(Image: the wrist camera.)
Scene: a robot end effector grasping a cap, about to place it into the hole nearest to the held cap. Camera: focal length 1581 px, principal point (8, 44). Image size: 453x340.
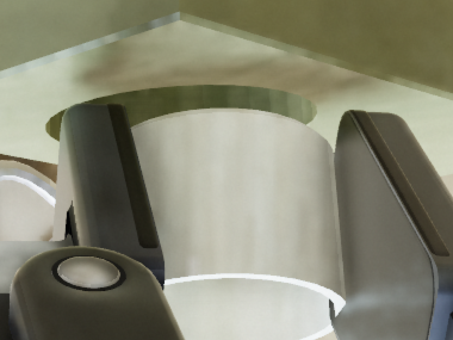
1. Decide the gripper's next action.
Swing the cap's tail end 11 degrees to the far side, pivoting on its leading end. Shift the cap 4 mm left and 10 mm to the far side. Then push it straight in.
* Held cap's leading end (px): (214, 155)
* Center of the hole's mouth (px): (180, 122)
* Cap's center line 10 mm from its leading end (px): (218, 240)
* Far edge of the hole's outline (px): (183, 152)
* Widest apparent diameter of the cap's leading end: 236 px
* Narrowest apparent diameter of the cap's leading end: 97 px
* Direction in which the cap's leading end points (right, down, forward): [0.01, -0.88, 0.48]
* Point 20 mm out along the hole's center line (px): (192, 291)
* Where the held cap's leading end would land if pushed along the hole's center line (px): (209, 98)
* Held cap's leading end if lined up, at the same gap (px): (184, 176)
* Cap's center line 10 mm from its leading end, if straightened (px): (220, 245)
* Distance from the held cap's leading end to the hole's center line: 10 mm
